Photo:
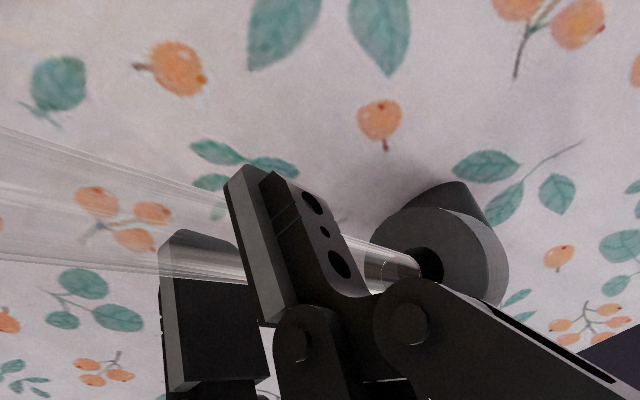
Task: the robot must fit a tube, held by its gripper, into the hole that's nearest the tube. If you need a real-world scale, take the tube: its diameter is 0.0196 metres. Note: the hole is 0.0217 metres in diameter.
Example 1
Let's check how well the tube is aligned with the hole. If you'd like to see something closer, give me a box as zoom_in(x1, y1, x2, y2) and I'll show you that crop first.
zoom_in(330, 220, 470, 360)
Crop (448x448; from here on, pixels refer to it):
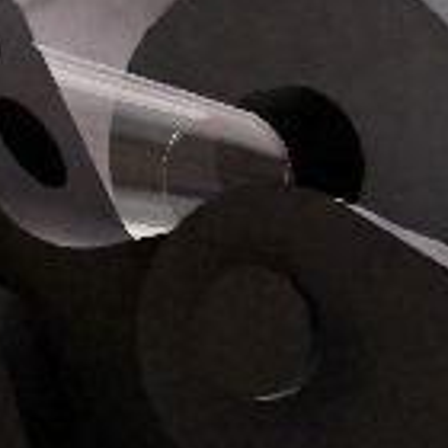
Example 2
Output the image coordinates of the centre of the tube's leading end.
(224, 180)
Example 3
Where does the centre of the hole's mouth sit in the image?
(286, 161)
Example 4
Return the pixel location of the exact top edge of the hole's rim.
(274, 83)
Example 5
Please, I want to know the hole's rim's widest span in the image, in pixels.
161
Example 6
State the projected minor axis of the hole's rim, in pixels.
146
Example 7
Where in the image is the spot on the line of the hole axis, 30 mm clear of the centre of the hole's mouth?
(185, 172)
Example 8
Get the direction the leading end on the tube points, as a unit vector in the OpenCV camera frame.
[0.58, 0.24, 0.78]
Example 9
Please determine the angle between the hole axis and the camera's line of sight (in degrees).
23
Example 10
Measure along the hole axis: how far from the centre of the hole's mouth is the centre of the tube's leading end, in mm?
8 mm
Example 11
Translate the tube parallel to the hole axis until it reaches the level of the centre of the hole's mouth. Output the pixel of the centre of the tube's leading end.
(250, 177)
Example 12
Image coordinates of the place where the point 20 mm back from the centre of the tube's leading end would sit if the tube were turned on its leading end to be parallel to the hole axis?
(152, 188)
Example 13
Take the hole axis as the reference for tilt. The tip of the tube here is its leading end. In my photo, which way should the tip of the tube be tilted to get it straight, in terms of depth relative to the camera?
Toward the camera
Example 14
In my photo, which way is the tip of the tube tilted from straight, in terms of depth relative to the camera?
Away from the camera
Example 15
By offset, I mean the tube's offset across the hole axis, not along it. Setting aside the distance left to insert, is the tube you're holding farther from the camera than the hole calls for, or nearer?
Farther
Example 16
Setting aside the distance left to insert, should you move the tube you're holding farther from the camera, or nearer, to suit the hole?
Nearer
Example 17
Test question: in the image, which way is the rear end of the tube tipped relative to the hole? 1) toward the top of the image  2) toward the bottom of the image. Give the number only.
1
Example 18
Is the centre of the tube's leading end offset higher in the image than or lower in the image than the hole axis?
lower
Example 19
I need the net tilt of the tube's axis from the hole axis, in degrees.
8
